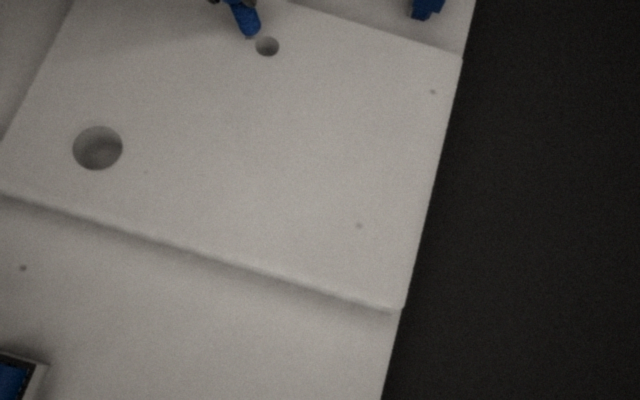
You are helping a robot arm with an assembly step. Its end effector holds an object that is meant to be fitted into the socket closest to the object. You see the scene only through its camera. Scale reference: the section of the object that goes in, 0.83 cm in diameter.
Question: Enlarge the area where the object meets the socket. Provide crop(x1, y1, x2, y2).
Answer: crop(210, 0, 310, 100)
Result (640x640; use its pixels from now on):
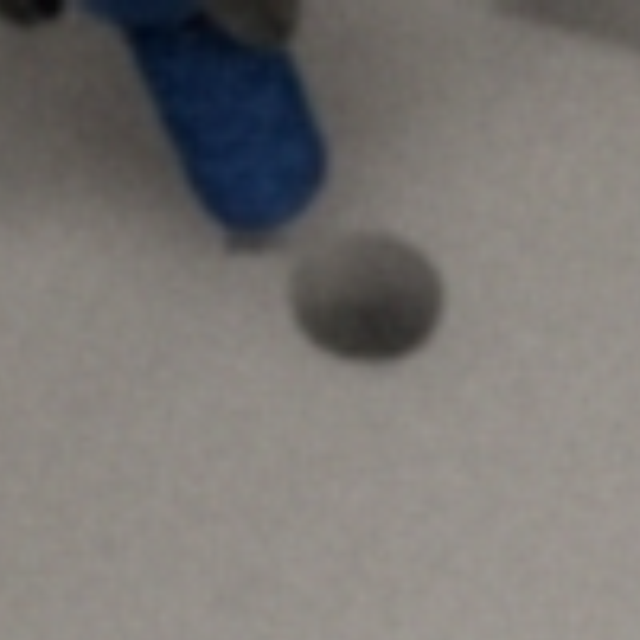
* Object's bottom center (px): [261, 174]
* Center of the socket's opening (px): [366, 295]
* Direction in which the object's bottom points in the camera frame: [0.16, 0.36, 0.92]
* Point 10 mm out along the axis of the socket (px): [368, 198]
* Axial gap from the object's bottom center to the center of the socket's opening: 3 mm
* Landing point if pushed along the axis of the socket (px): [262, 208]
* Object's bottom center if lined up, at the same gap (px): [367, 262]
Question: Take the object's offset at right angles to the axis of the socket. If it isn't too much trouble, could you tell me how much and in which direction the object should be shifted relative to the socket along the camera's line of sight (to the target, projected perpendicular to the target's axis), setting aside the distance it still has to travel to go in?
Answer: 6 mm toward the camera
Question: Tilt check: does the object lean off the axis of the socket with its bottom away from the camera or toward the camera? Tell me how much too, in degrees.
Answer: Toward, 4.6°
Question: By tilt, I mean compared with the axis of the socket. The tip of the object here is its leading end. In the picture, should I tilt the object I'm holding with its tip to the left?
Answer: Yes
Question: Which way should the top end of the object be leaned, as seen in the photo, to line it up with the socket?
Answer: Right
